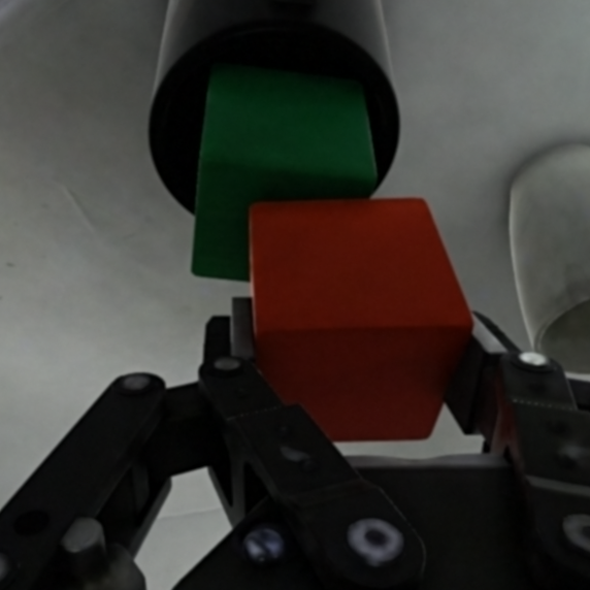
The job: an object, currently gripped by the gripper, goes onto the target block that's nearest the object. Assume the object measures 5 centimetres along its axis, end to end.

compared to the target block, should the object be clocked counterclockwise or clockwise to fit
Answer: clockwise

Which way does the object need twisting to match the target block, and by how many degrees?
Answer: Clockwise, 9°

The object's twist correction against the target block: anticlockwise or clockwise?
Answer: The twist correction is clockwise.

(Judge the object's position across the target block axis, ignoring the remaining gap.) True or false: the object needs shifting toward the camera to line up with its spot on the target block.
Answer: True

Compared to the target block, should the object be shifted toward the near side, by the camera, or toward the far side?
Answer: Toward the near side, 10 mm.

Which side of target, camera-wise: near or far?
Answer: Far.

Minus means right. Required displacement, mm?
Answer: 16 mm

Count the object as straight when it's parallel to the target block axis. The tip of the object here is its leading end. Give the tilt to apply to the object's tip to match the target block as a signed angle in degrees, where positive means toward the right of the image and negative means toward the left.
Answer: +4°

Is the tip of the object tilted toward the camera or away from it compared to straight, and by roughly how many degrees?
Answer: Away from the camera, 6°

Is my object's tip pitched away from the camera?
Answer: Yes.
